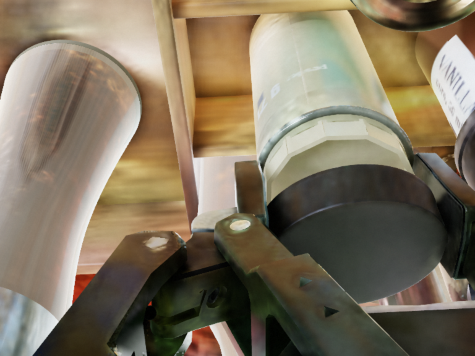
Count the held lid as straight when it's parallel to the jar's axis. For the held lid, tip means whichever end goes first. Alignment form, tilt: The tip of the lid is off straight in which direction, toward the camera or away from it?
The tip is off straight by 8° toward the camera.
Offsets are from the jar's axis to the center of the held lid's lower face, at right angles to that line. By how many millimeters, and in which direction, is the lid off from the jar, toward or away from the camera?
2.6 mm away from the camera
